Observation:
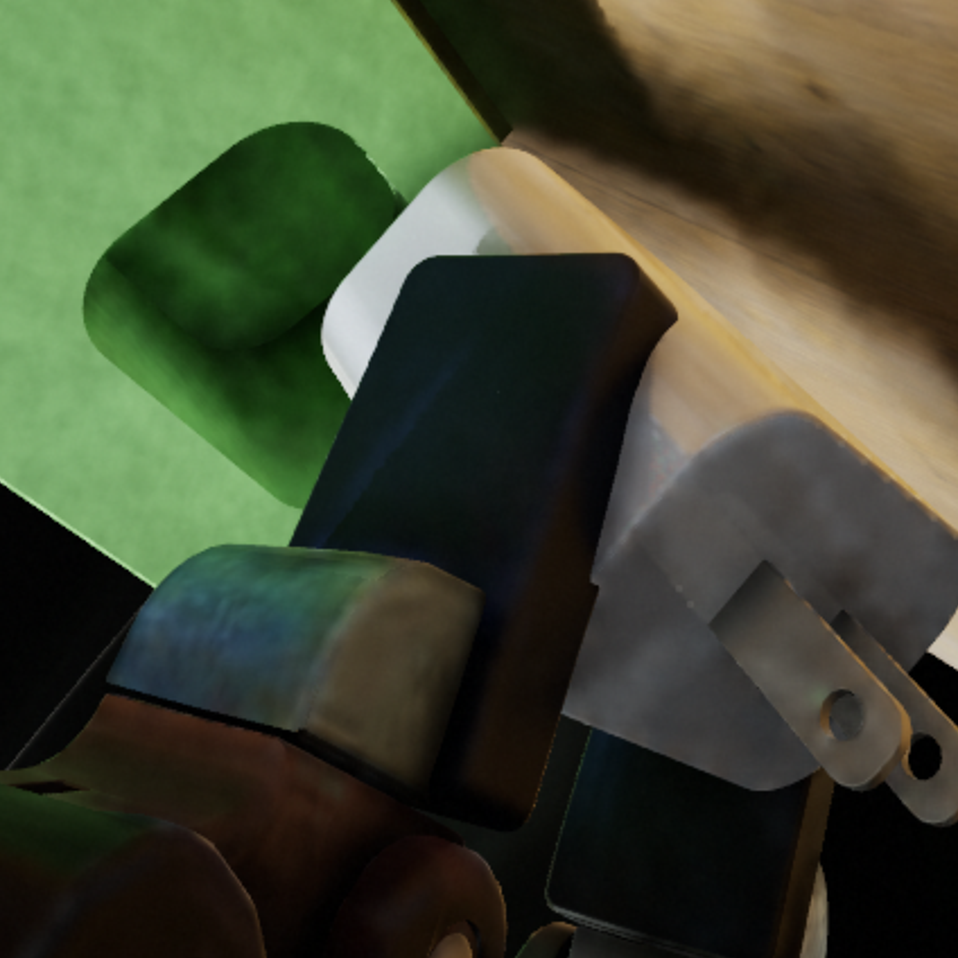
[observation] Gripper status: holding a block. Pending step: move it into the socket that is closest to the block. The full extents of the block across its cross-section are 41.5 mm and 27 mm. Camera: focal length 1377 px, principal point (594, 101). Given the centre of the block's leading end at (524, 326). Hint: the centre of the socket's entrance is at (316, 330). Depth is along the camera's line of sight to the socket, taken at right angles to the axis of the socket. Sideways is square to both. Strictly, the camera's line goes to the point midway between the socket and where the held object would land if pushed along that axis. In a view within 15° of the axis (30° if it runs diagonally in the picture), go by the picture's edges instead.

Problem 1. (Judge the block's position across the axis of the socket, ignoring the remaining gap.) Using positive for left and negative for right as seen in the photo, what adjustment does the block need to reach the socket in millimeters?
+15.6 mm

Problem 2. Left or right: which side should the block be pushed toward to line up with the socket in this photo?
left
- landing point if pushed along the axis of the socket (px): (509, 309)

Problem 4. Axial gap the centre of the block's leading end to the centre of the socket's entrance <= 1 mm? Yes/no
no

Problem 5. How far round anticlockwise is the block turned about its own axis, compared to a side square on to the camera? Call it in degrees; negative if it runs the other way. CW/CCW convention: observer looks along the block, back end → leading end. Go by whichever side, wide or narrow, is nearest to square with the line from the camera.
10

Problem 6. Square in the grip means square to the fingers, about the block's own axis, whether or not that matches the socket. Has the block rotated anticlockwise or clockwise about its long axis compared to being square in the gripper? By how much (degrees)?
anticlockwise, 8 deg

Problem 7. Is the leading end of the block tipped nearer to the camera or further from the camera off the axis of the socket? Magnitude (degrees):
further, 1 deg

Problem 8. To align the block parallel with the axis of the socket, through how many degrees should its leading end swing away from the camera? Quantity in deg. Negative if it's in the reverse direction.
-1
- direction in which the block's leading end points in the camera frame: [-0.50, -0.40, 0.76]
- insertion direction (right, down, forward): [-0.51, -0.42, 0.76]
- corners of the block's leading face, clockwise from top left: (485, 114), (720, 311), (556, 501), (283, 345)

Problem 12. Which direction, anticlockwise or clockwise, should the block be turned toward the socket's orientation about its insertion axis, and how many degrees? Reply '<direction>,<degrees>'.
clockwise,11

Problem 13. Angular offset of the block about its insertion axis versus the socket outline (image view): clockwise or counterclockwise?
counterclockwise

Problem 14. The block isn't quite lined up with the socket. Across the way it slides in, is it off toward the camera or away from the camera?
away

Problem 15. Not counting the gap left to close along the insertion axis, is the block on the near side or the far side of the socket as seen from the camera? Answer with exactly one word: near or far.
far
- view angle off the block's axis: 45 deg
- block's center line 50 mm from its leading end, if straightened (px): (855, 707)
